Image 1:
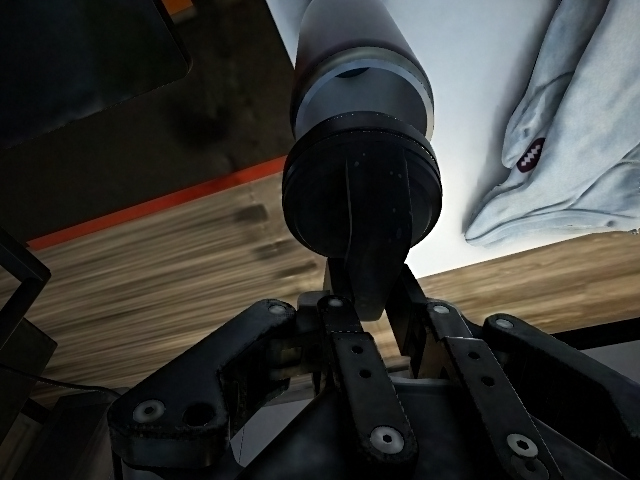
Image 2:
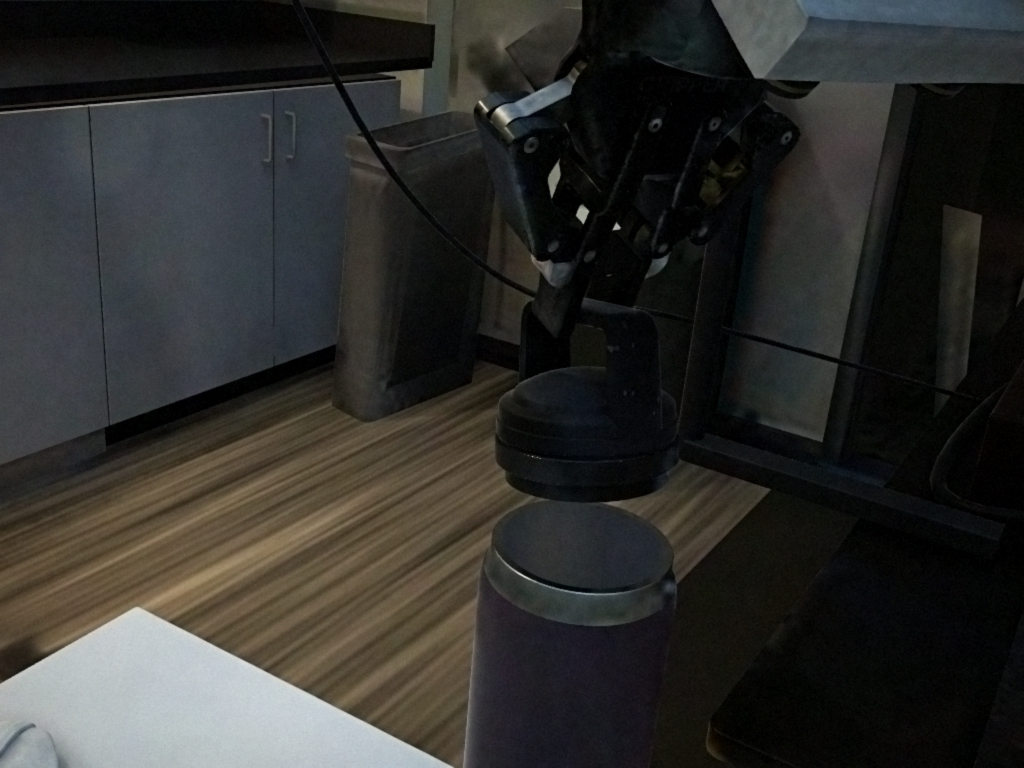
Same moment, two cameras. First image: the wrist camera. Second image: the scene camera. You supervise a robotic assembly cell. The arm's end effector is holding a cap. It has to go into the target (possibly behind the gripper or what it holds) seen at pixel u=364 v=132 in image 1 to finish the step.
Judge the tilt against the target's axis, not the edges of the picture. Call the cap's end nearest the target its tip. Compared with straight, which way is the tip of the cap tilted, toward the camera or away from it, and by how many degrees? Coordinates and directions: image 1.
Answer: Toward the camera, 10°
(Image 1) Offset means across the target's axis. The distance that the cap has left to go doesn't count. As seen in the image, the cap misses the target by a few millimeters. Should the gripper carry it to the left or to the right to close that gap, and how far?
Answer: To the right, 6.3 mm
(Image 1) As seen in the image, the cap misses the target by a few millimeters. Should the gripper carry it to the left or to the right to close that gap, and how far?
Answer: To the right, 6.3 mm
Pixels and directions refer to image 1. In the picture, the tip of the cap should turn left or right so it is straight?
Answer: left
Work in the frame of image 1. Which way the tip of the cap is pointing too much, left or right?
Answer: It points too much to the right.
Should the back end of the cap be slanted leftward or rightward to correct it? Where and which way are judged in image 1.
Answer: It should be slanted rightward.
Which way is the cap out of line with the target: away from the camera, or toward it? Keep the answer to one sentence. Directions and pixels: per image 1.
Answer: It is out of line away from the camera.
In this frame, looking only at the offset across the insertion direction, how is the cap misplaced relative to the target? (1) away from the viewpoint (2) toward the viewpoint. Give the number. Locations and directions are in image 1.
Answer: 1
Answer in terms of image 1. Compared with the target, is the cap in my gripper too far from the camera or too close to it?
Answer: It's too far from the camera.
